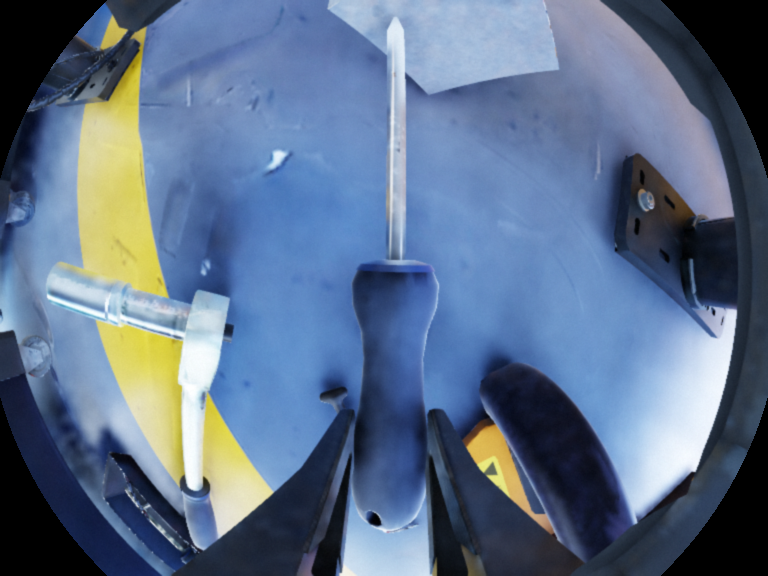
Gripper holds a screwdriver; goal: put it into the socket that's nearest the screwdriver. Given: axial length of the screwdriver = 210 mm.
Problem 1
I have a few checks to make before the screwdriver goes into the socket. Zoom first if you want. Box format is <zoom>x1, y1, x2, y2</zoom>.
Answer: <zoom>340, 0, 440, 100</zoom>
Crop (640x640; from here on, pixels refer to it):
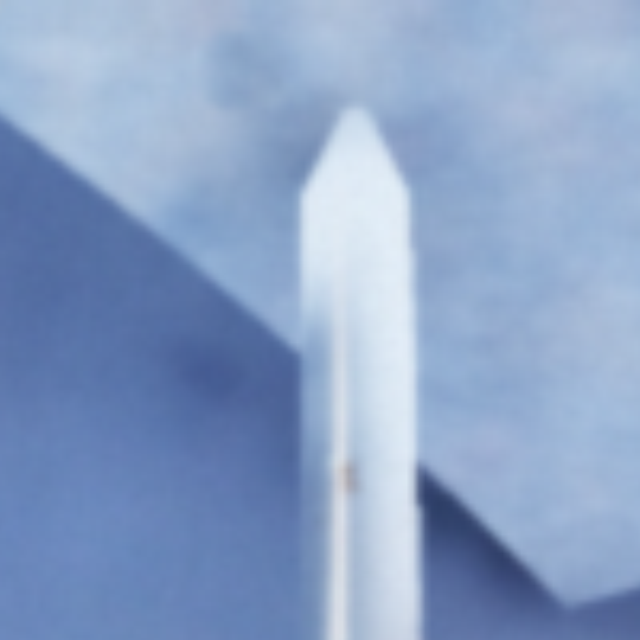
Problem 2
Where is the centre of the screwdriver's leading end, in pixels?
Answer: (354, 114)
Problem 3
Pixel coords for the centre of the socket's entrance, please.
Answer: (246, 70)
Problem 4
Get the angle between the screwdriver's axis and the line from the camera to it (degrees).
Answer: 41.3°
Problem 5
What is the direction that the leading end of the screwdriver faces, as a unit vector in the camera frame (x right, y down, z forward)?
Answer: [0.01, -0.99, -0.13]
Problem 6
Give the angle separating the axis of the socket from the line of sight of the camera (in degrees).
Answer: 35.7°
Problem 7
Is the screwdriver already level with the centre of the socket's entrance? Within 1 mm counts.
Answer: Yes
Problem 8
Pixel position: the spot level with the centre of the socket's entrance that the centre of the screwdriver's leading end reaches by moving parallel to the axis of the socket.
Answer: (354, 111)
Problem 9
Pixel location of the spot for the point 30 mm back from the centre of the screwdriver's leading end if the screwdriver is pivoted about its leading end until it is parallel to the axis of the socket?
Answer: (358, 436)
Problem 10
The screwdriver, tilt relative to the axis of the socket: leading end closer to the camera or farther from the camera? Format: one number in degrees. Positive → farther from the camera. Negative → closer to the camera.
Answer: -4.2
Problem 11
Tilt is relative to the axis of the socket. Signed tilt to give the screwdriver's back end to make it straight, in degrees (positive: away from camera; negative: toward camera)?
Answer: -4.2°
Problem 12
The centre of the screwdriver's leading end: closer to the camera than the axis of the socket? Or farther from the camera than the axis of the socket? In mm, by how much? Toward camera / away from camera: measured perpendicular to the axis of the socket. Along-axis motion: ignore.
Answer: Farther, 3.4 mm
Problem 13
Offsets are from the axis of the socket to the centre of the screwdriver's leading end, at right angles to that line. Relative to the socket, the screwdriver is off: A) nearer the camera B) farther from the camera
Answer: B
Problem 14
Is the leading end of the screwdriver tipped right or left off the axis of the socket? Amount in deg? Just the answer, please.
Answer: 0.0°
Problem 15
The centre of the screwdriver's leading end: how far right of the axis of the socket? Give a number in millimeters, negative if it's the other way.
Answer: 6.3
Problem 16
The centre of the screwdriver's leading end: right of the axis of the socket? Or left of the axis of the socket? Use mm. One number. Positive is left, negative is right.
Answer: -6.3
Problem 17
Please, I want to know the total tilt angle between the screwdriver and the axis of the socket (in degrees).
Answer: 4.2°
